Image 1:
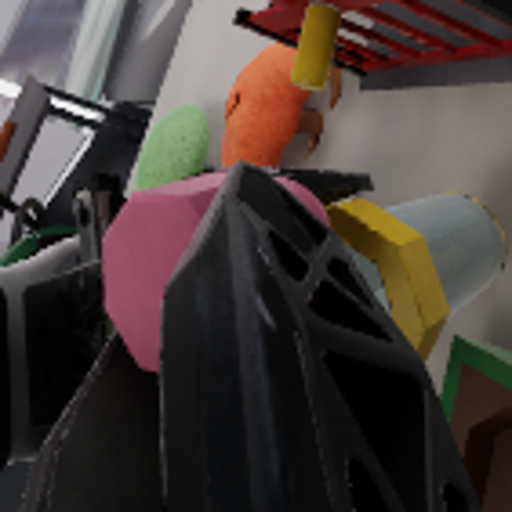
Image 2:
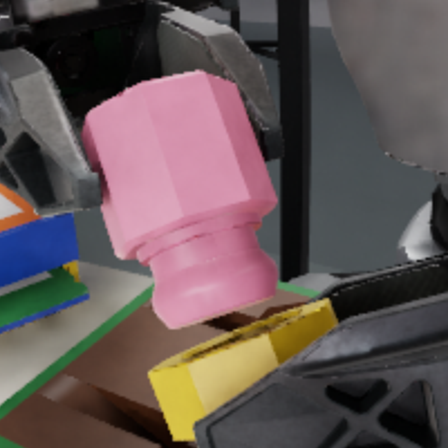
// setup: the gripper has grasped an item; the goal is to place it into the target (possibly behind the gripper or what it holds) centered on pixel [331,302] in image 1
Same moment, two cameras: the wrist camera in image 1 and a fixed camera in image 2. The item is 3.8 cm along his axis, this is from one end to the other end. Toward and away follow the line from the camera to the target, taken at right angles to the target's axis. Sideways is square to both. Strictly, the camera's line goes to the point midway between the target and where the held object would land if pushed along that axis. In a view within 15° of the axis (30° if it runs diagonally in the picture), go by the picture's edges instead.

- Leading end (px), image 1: [291, 229]
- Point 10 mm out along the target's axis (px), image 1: [306, 314]
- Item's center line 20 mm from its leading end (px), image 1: [230, 255]
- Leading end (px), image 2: [223, 313]
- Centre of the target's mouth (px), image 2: [240, 334]
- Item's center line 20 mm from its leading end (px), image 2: [186, 201]
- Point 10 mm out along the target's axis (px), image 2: [221, 284]
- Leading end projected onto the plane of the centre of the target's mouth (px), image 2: [235, 343]
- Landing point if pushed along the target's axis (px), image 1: [304, 225]
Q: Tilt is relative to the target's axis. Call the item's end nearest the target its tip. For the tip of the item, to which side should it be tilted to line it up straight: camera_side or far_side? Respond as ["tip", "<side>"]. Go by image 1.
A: ["tip", "far_side"]
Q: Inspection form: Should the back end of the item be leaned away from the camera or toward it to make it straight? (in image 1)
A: The back end should be leaned 3.2° toward the camera.
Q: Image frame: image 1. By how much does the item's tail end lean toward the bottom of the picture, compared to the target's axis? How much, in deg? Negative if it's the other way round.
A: 4.6
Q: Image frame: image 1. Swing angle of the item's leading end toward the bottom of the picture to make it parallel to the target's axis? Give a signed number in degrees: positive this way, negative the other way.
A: 4.6
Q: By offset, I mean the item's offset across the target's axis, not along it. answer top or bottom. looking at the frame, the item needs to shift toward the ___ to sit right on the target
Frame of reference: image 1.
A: bottom
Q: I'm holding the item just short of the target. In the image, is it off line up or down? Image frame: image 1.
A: up
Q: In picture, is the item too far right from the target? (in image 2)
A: No
